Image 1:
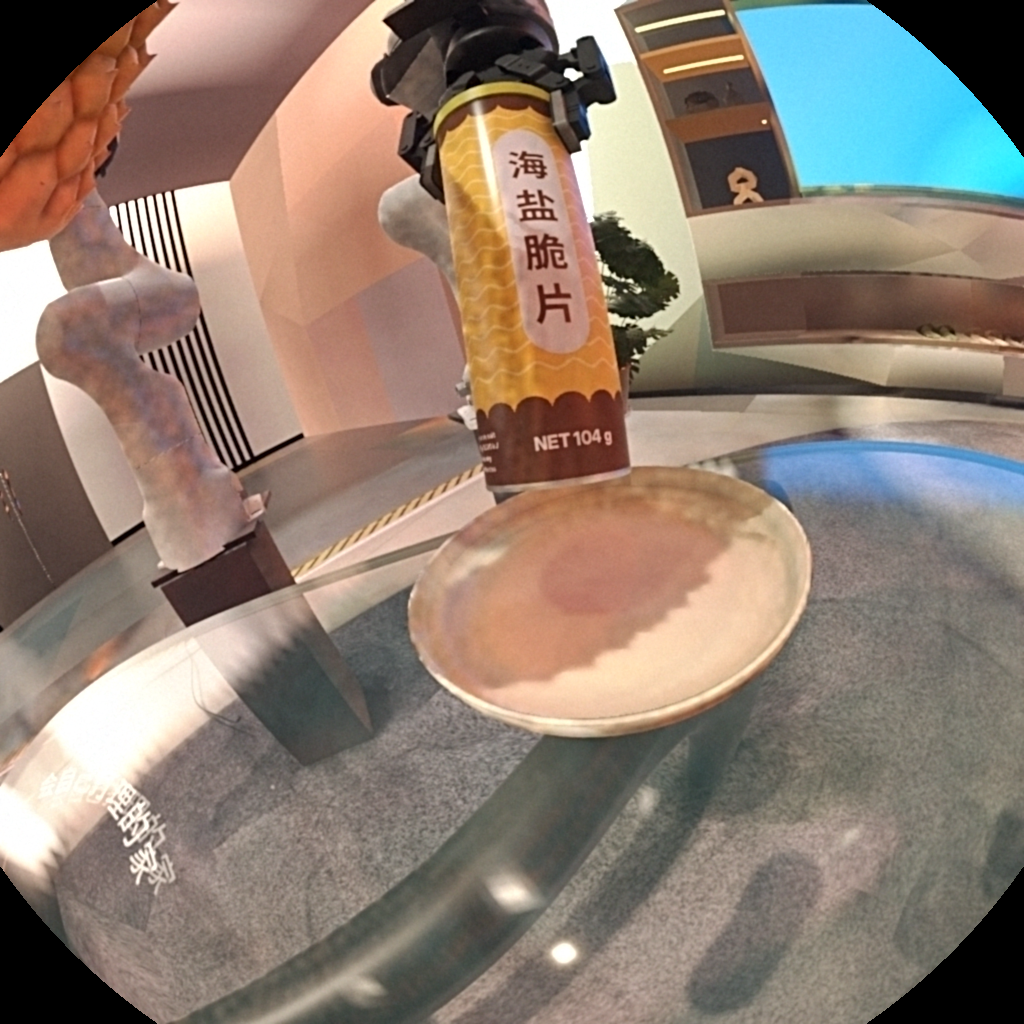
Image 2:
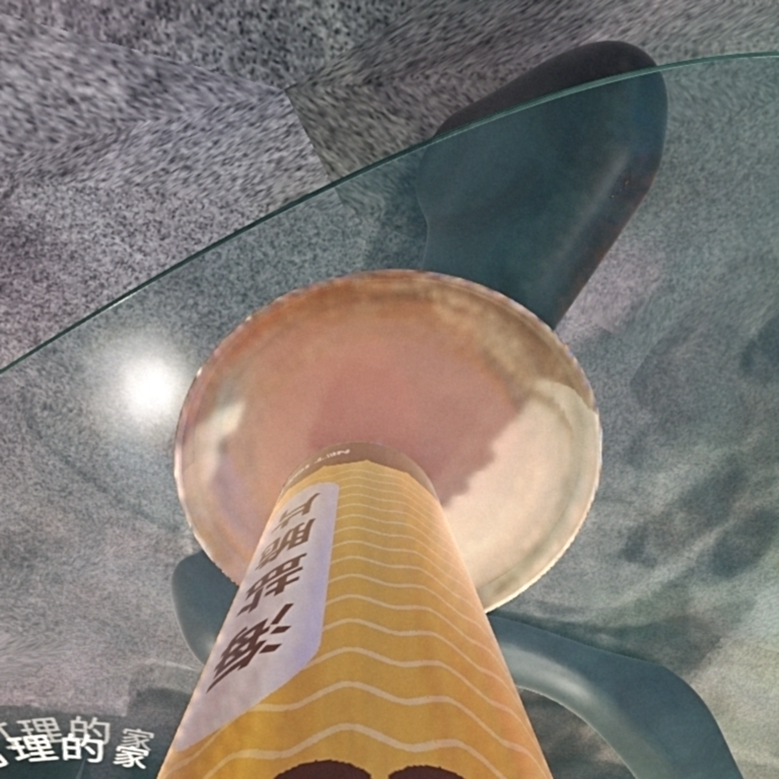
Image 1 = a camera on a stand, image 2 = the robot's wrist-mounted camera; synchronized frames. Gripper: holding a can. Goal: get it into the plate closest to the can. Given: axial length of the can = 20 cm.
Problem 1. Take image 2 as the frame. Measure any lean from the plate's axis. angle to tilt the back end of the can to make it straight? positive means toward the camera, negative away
-18.1°
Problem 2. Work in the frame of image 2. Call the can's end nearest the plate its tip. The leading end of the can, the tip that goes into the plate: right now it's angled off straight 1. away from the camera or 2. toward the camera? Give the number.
1
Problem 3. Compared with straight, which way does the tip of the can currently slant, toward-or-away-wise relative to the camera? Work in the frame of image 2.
Away from the camera
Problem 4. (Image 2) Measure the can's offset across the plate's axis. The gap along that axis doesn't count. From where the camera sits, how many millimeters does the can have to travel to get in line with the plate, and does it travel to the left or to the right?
14.9 mm, to the right
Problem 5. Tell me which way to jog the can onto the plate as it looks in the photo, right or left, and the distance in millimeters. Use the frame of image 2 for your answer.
Right, 14.9 millimeters
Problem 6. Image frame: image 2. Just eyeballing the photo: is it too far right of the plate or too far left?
It's too far left.
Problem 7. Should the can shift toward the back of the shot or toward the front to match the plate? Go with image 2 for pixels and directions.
Toward the back
